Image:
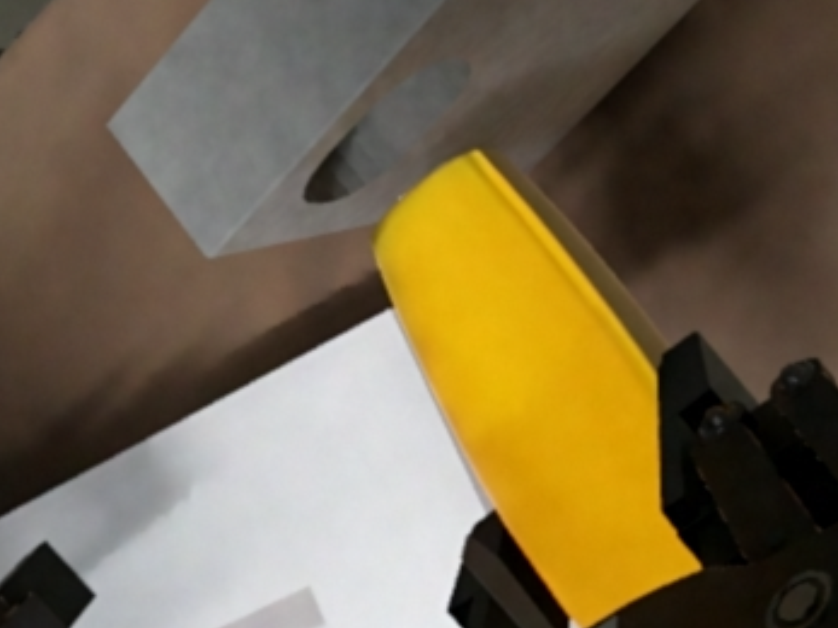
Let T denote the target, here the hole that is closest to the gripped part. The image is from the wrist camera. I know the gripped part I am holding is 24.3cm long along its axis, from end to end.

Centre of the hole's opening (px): (389, 132)
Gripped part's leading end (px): (429, 186)
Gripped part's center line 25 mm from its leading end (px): (514, 317)
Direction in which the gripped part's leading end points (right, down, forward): [-0.53, -0.74, 0.41]
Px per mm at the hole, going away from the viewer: 2.0
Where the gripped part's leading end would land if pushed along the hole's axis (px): (393, 143)
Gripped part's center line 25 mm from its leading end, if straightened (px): (533, 308)
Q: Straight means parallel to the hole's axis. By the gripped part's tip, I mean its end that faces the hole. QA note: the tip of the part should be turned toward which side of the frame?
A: Left
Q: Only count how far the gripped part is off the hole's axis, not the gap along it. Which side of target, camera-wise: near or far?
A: Far.
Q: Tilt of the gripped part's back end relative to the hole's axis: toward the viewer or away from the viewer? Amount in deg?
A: Toward, 8 deg
